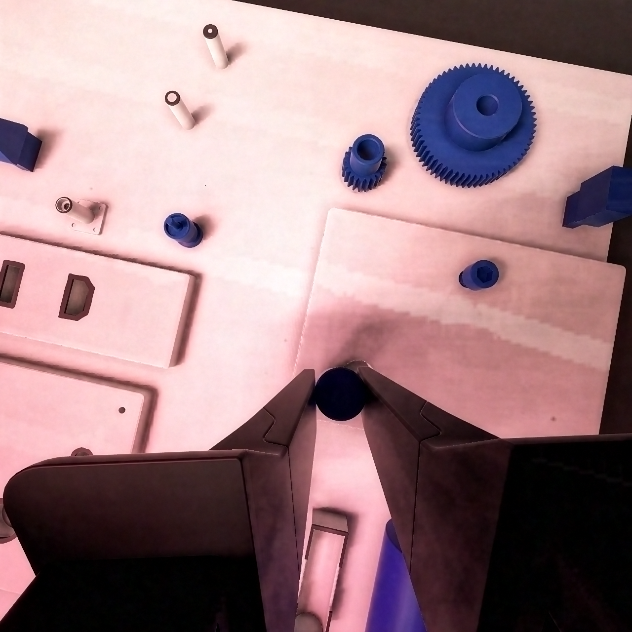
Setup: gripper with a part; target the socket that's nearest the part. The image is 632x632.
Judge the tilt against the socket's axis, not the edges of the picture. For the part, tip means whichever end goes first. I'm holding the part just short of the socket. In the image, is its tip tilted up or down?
Down
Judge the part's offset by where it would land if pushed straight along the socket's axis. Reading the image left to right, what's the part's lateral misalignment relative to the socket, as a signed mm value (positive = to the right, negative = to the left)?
-12.2 mm
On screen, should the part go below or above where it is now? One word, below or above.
above
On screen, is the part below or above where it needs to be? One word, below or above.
below
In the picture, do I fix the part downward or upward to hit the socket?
Fix it upward in the picture.
